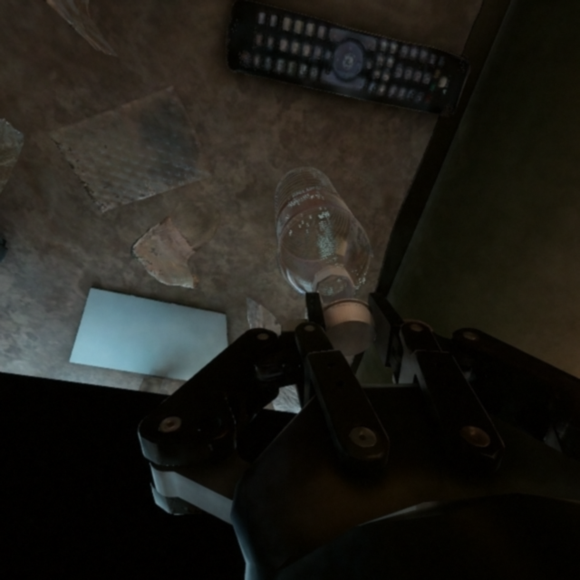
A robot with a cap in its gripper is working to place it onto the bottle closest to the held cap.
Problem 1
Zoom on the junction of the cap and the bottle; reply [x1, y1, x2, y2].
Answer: [280, 260, 380, 360]
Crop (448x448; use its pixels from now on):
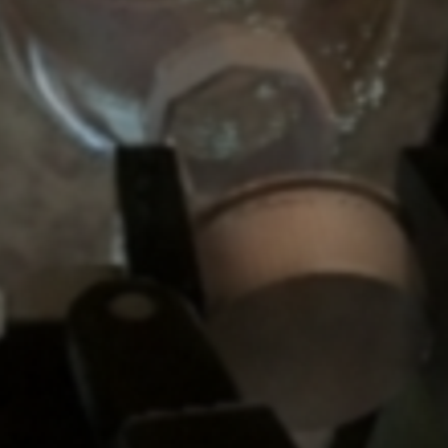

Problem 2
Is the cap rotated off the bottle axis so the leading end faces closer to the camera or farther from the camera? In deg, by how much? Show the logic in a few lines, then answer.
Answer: If it were straight, the cap would be seen about 40° from end-on
It's seen about 47° from end-on
Its rear end leans 47 - 40 = 7° farther from the camera, so its leading end points closer to the camera
Final answer: Closer, 7°

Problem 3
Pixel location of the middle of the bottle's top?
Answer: (243,143)

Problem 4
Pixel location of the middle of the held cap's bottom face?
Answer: (287,267)

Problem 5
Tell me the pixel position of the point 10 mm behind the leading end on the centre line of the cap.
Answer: (306,331)

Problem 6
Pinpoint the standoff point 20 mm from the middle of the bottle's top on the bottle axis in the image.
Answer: (271,234)

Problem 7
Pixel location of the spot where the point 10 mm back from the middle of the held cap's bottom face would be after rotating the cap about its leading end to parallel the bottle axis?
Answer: (305,323)

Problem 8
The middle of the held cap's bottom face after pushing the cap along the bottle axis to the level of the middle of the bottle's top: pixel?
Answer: (247,140)
